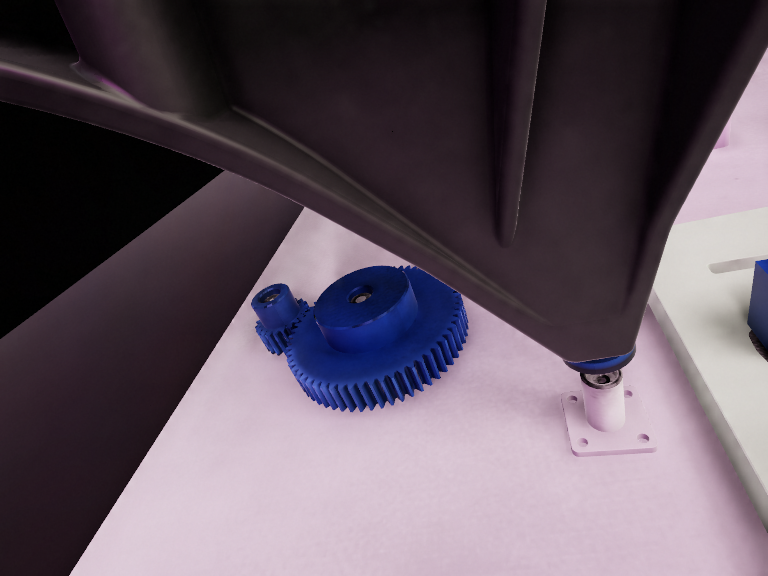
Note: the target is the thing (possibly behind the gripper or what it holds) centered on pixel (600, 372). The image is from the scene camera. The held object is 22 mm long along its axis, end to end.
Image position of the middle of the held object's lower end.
[597, 350]

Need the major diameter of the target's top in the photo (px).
44

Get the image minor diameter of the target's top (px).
29

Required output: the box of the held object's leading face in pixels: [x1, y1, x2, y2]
[560, 327, 636, 376]

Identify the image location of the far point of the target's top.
[599, 358]

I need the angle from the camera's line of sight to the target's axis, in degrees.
43

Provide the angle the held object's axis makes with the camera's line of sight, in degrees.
46

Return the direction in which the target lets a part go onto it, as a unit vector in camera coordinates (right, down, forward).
[0.32, 0.79, 0.52]

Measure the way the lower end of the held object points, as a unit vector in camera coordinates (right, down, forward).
[0.40, 0.78, 0.48]

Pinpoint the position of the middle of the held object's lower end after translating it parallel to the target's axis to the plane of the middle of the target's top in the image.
[599, 373]

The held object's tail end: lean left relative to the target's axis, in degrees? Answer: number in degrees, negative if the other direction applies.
5

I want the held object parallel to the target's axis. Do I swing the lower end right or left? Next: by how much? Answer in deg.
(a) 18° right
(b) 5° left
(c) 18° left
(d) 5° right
b

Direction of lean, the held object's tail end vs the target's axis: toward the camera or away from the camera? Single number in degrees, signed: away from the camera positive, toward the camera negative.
0

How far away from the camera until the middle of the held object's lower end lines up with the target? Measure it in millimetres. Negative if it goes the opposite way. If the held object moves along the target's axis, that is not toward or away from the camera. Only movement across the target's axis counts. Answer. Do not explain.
0

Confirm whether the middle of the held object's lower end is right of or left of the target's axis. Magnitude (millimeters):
0 mm
